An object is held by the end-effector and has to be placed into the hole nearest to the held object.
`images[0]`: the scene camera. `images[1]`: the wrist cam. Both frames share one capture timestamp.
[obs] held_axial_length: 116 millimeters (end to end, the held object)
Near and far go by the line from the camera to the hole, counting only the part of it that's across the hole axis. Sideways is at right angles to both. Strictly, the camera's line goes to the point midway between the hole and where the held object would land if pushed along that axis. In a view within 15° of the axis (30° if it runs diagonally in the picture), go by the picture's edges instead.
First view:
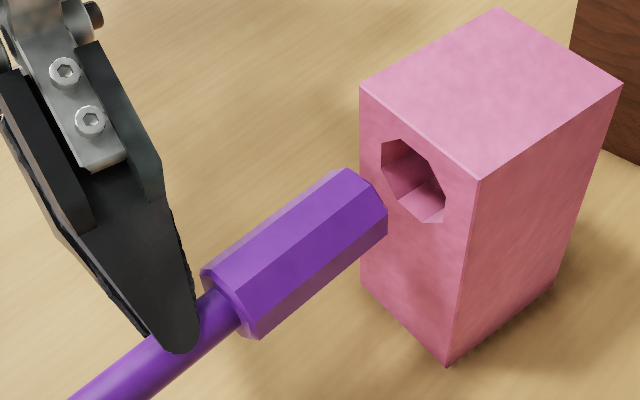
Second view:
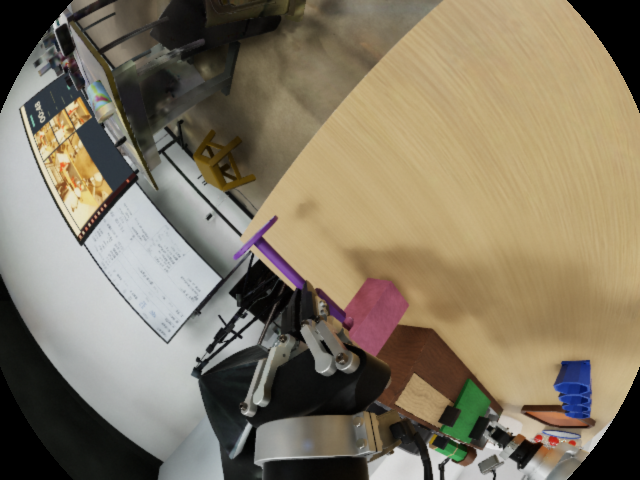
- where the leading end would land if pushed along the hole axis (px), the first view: x=402, y=173
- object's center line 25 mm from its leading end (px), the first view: x=280, y=264
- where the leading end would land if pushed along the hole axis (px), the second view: x=346, y=326
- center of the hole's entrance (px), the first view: x=411, y=182
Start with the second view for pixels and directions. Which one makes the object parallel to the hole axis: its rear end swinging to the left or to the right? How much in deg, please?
0°
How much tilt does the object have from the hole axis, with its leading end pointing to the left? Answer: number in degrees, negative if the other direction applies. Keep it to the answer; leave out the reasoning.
0
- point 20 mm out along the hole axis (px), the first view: x=344, y=225
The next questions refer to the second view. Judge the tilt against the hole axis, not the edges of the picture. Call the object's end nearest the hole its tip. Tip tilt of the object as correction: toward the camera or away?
As correction, the tip should be tilted 6° away from the camera.
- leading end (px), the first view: x=362, y=199
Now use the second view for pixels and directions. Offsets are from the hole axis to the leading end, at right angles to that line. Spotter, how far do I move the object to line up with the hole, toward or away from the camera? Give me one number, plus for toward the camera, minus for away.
-3 mm
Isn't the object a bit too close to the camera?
Yes
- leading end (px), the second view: x=339, y=320
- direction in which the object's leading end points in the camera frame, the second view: [0.66, 0.72, 0.23]
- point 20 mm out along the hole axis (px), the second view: x=333, y=315
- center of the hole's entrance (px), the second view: x=344, y=325
